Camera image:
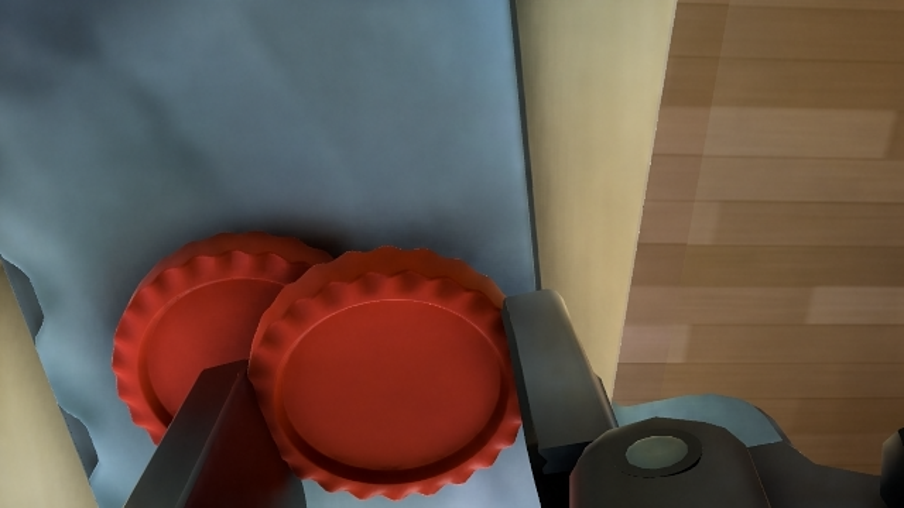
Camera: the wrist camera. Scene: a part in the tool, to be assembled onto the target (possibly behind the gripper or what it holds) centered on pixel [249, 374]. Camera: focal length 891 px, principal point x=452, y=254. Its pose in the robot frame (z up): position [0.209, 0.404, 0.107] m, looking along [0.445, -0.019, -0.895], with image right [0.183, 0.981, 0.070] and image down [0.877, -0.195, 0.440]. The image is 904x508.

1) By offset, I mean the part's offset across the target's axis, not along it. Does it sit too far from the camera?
No.
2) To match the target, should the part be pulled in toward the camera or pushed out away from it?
Pushed out
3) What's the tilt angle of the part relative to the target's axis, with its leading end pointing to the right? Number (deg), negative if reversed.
-2
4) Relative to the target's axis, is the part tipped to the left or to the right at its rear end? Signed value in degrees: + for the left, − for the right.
-2
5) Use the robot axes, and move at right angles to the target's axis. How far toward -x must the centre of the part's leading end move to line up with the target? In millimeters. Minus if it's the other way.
+0.8
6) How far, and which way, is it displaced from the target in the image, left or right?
16.2 mm right
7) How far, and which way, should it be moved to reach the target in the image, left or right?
16.2 mm left
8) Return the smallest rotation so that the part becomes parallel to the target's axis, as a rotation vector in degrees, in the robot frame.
[1, -4, 0]
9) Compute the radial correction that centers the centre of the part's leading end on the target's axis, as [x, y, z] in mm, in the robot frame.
[-0.8, -16.9, 0.0]
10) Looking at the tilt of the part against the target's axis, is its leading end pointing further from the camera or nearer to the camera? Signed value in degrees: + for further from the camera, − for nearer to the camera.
-4
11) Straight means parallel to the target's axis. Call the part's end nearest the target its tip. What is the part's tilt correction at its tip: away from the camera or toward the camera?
The tip needs 4° away from the camera.
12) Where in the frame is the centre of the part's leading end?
x=391, y=362
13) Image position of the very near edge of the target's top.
x=258, y=253
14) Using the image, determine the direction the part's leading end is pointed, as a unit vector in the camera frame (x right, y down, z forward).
[-0.09, -0.50, 0.86]
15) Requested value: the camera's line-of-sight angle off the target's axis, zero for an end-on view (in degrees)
35 deg
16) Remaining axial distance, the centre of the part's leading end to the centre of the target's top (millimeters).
2.3 mm
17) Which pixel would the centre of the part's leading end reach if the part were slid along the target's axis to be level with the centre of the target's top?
x=390, y=352
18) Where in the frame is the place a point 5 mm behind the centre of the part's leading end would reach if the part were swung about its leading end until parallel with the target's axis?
x=391, y=387
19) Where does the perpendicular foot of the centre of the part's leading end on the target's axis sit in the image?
x=247, y=385
